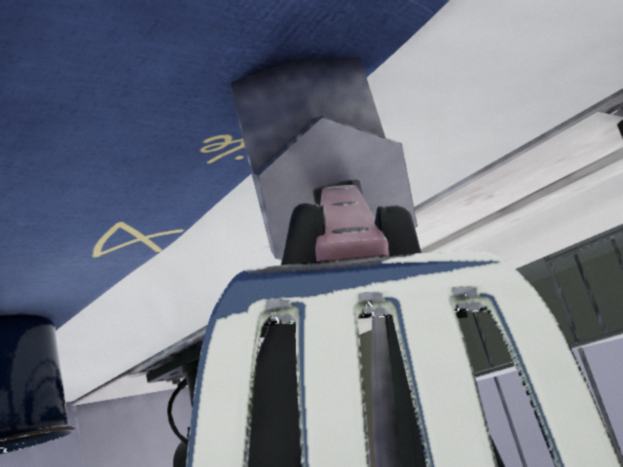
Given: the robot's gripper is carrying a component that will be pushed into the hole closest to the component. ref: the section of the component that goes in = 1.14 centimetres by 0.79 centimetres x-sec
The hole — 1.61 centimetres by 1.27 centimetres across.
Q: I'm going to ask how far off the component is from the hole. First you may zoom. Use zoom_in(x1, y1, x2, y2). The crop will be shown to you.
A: zoom_in(300, 130, 400, 230)
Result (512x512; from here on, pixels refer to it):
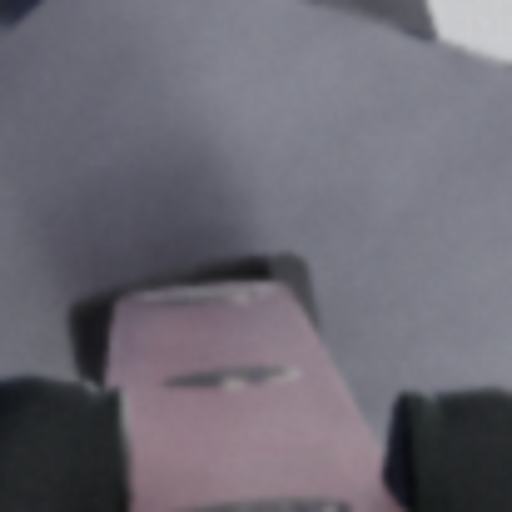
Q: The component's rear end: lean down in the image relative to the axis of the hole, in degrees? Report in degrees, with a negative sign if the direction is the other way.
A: 1
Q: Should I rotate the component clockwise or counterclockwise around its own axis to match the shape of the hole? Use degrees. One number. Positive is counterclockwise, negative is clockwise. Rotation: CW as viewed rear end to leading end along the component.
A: 7
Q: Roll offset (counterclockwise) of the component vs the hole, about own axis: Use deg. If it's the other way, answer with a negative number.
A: -7
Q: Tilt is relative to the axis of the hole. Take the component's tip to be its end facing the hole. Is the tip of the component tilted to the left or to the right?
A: The tip is tilted to the right.
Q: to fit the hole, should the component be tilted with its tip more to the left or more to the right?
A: left
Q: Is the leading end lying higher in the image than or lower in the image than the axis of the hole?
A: Higher
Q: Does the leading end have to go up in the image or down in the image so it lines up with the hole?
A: Down
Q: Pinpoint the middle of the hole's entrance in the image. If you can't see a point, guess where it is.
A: [202, 366]
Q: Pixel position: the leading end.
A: [205, 341]
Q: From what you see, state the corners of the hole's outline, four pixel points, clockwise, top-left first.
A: [61, 296], [302, 242], [341, 434], [102, 490]
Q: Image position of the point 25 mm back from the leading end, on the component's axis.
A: [213, 382]
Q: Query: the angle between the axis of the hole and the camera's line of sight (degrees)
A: 12
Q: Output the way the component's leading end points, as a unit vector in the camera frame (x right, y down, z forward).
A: [0.02, -0.14, 0.99]
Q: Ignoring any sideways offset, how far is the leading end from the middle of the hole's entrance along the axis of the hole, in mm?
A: Hard to tell when looking along the axis: probably 0 to 4 mm. A look from the side would settle it.
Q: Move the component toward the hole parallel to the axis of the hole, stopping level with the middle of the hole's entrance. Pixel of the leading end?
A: [205, 341]
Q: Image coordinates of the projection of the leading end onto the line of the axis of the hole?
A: [203, 366]
